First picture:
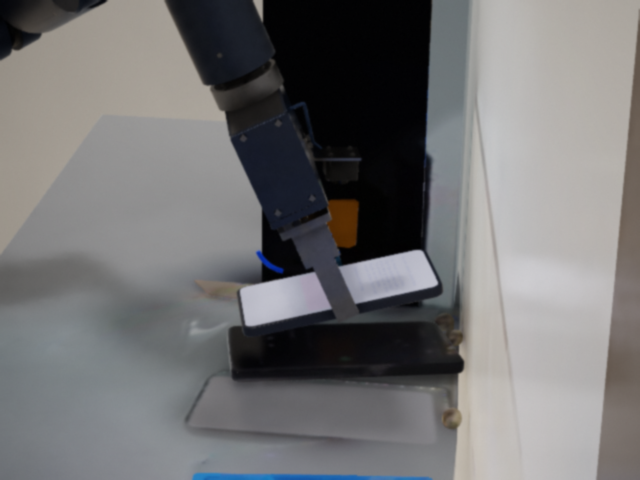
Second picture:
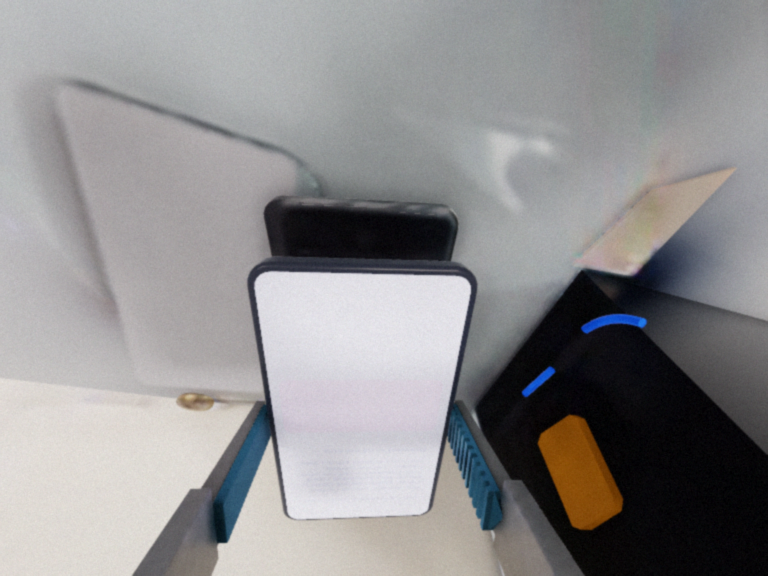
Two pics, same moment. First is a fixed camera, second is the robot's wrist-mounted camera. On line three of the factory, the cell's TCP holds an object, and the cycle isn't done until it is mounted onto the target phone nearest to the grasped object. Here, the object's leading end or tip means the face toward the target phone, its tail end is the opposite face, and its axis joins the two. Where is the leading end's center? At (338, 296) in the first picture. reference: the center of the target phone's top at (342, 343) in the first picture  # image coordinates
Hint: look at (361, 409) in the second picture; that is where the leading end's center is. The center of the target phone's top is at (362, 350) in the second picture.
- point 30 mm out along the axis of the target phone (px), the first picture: (343, 308)
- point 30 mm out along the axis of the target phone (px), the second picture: (361, 396)
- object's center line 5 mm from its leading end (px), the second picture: (361, 418)
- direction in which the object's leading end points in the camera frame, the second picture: [-0.06, -0.44, 0.90]
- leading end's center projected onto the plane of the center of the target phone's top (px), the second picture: (362, 345)
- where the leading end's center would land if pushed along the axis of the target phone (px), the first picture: (337, 343)
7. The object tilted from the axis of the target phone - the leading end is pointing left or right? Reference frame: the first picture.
right
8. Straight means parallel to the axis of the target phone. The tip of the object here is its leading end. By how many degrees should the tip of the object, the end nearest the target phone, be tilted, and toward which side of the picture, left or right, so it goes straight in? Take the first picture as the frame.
12° to the left
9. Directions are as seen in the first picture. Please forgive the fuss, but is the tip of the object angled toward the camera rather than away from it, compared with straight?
No
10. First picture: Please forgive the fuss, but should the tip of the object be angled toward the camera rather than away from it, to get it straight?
Yes
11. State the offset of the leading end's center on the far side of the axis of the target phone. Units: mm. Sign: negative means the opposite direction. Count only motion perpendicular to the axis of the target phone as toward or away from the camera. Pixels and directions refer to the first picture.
0
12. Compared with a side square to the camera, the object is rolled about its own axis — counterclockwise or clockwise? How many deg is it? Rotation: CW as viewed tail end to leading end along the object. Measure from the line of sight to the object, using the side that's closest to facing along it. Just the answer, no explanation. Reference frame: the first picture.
counterclockwise, 3°
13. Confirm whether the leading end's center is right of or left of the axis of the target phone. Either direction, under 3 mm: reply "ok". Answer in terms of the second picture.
ok
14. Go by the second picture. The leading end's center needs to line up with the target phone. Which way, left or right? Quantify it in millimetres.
0 mm
